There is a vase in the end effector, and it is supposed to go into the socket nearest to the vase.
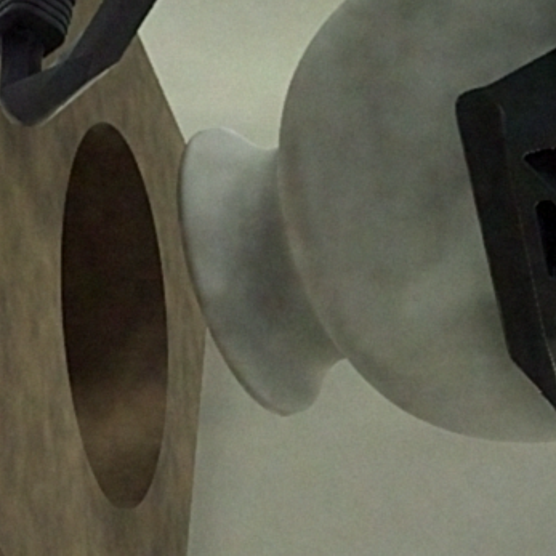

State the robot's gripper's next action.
Tilt the vase's back end 13 degrees down in the image and 9 degrees farther from the camera, pivoting on its leading end. Move the vase 5.2 mm down in the image and 2.4 mm closer to the camera. Then push it straight in.
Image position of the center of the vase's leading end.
[247, 271]
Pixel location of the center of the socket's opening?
[117, 315]
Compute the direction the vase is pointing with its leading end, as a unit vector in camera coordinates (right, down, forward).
[-0.86, 0.31, 0.40]
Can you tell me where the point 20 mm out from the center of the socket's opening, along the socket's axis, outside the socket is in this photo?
[242, 306]
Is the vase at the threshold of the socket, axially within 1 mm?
No
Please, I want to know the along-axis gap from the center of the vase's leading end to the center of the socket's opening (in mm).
20.7 mm
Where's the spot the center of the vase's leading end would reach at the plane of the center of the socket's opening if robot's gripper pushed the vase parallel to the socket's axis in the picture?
[118, 281]
